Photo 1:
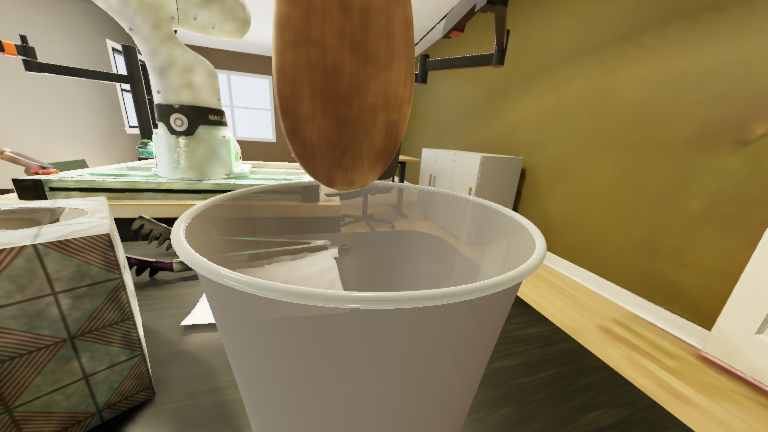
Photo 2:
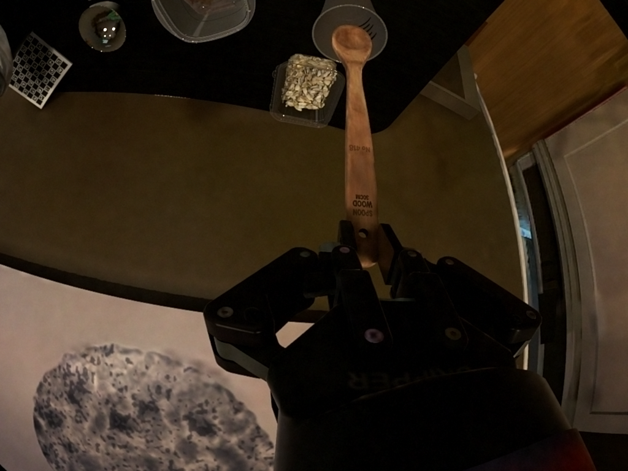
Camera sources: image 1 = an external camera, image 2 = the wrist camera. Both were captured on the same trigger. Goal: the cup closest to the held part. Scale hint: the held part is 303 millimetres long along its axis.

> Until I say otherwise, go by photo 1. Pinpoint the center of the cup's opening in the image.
[370, 205]
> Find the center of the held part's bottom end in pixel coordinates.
[346, 190]
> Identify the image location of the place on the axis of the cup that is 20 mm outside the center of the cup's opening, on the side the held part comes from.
[373, 140]
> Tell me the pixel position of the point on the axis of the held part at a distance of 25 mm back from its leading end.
[346, 118]
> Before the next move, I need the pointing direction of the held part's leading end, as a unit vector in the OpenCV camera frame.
[-0.03, 0.97, 0.24]
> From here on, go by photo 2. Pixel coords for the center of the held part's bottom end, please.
[350, 26]
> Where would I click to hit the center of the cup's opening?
[349, 36]
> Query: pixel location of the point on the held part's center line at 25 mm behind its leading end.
[351, 34]
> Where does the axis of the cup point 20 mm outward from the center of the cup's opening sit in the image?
[350, 43]
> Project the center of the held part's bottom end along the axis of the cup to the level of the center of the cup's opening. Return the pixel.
[350, 26]
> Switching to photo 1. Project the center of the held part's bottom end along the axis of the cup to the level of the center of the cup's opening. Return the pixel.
[346, 194]
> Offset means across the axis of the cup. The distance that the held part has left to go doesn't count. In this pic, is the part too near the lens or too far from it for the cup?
Too far
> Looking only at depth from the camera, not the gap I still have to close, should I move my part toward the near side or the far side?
Toward the near side.
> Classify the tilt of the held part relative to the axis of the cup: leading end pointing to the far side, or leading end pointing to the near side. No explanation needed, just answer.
near side
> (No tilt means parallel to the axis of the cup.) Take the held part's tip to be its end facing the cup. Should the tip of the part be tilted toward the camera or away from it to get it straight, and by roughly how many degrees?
Away from the camera, 3°
